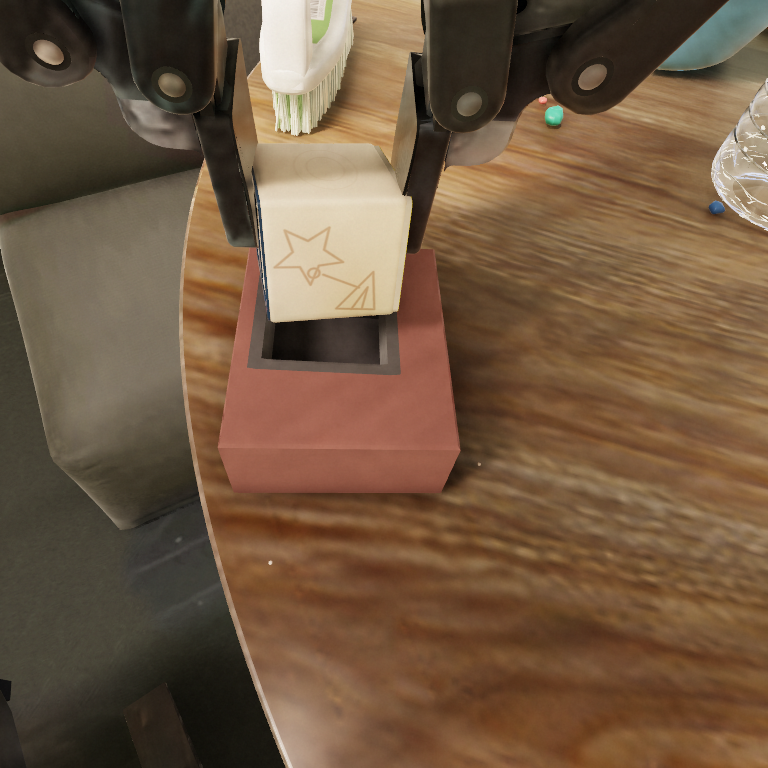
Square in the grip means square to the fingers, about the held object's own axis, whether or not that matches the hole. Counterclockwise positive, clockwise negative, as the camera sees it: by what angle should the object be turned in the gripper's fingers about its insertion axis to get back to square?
-11°
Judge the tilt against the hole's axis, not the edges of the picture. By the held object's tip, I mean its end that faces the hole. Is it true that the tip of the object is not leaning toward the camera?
No
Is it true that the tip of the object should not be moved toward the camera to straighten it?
Yes
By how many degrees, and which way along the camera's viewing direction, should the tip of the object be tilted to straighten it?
11° away from the camera
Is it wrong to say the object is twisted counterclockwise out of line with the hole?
No
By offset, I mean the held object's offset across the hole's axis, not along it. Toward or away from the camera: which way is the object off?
Away from the camera
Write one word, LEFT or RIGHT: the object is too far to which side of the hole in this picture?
LEFT
